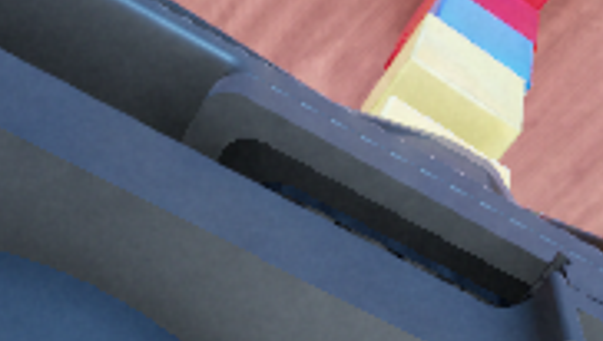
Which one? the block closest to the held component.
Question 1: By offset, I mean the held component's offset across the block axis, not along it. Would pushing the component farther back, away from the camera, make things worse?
Yes
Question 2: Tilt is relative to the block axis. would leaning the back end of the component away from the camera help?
yes
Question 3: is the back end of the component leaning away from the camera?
no
